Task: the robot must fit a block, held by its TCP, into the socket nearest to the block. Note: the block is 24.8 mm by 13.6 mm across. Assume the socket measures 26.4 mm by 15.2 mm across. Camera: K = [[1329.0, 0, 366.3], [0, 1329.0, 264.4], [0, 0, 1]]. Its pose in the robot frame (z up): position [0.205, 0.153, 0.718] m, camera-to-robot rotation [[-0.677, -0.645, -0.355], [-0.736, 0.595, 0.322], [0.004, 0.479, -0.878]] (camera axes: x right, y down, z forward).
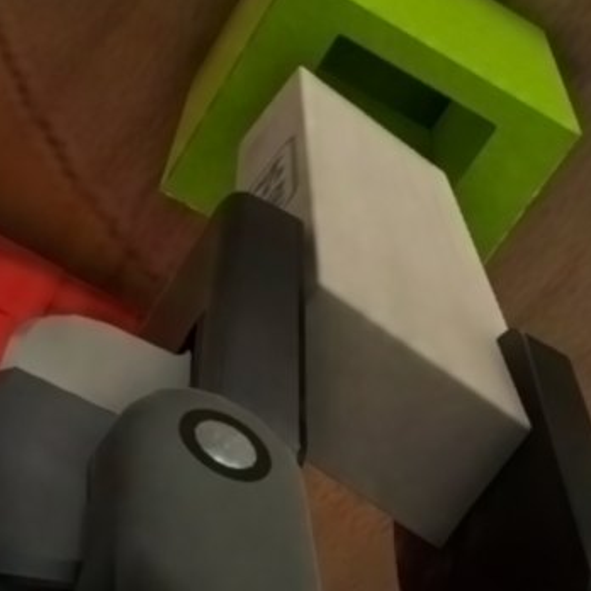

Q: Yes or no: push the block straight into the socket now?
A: No. Swing the block's tail end 3.7 degrees left and 7.1 degrees farther from the camera, pivoting on its leading end. Roll it 7.0 degrees counterclockwise, as seen from its tail end. Shift the block 6.6 mm right. Then guide it straight in.

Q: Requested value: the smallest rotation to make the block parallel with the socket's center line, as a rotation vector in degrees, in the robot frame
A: [-7, -3, 0]

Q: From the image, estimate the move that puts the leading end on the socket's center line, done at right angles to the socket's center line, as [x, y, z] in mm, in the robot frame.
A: [-4.6, -4.8, 0.0]

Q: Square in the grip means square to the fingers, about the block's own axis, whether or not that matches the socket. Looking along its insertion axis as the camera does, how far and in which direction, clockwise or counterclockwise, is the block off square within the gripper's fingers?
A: It's 7.1° clockwise off square in the fingers.

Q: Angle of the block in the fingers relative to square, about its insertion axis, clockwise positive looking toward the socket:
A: +7.1°

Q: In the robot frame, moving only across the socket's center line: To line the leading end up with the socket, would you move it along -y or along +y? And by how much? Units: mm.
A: -y, 4.8 mm

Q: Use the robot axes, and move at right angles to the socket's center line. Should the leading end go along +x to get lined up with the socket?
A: no

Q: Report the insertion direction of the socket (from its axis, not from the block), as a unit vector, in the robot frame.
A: [0.00, 0.00, -1.00]
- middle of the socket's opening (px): (391, 123)
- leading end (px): (343, 159)
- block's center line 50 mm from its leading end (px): (368, 307)
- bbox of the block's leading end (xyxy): [237, 63, 446, 249]
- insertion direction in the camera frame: [0.00, -0.48, 0.88]
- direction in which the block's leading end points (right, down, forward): [-0.07, -0.37, 0.93]
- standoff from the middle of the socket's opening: 12.5 mm
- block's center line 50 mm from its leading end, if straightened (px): (337, 363)
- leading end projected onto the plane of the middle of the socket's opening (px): (344, 123)
